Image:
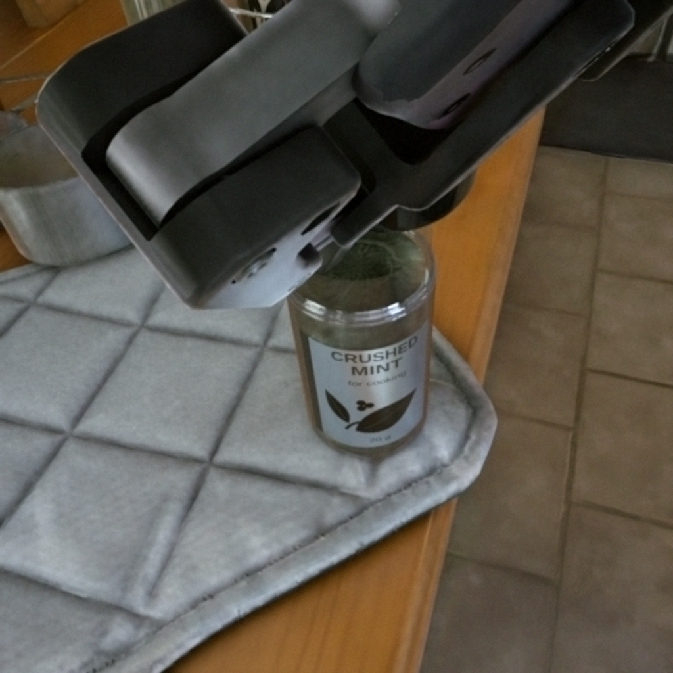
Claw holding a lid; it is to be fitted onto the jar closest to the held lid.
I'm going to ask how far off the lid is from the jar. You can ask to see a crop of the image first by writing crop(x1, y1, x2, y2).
crop(230, 30, 580, 380)
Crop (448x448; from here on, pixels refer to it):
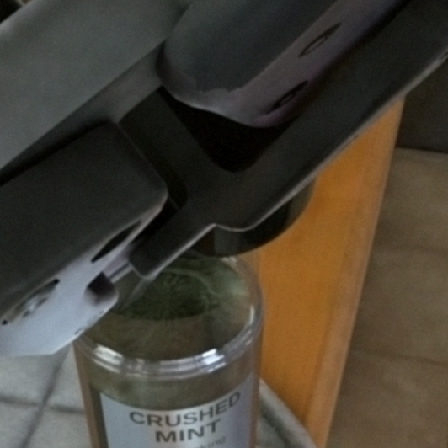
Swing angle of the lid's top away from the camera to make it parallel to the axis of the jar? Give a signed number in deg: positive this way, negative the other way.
17.8
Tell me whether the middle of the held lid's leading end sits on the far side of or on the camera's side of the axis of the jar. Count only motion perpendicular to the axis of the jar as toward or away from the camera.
Far side
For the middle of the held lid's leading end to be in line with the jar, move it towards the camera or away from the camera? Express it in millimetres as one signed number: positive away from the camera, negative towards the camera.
-7
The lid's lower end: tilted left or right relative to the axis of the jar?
Left
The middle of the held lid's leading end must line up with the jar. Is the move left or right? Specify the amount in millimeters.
Left, 9 mm
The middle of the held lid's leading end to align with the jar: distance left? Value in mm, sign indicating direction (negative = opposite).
9
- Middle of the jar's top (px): [162, 257]
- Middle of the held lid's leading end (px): [202, 163]
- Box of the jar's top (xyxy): [67, 199, 258, 324]
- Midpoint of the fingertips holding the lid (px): [182, 200]
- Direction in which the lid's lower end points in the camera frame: [0.04, 0.39, 0.92]
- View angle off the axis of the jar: 50.4°
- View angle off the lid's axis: 38.9°
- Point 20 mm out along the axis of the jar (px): [157, 175]
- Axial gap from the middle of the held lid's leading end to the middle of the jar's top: 18 mm
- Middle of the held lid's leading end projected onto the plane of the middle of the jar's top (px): [203, 234]
